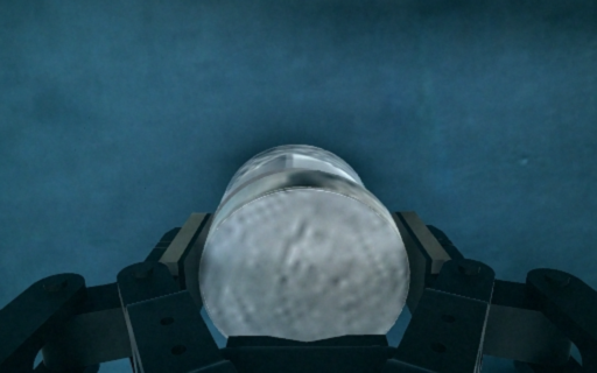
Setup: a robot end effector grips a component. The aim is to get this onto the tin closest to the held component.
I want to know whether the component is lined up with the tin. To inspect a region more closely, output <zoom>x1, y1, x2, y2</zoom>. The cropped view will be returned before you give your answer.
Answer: <zoom>120, 13, 480, 373</zoom>
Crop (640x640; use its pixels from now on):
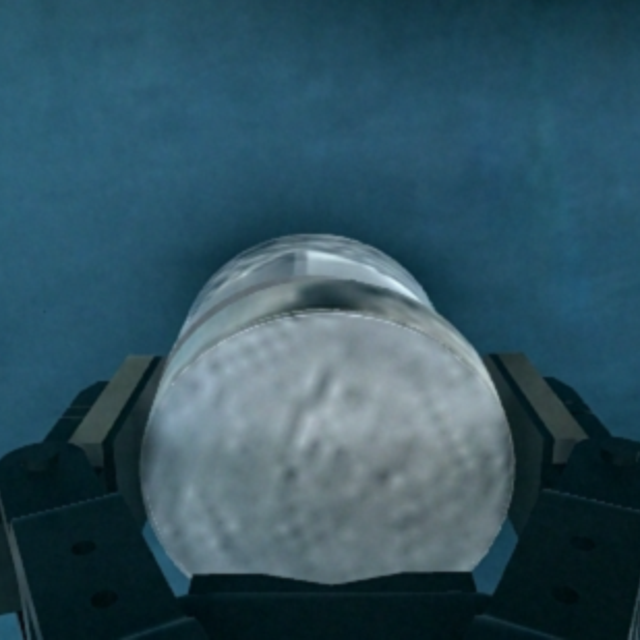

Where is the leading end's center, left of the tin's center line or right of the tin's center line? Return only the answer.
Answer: Right

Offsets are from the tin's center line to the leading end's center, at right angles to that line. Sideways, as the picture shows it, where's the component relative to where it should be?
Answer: Too far right

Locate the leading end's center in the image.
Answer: (326, 445)

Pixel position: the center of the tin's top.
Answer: (312, 429)

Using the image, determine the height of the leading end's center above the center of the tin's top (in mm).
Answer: 5.8

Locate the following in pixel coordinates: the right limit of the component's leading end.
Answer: (501, 441)

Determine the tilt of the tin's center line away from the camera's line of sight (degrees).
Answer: 26

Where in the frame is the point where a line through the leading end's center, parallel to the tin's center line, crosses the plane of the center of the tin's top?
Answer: (325, 430)

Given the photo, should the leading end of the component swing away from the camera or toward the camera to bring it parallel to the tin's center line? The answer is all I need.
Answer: Away

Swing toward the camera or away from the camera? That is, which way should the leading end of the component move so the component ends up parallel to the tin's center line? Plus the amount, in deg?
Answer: 3 deg away

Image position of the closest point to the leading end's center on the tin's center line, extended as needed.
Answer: (312, 444)
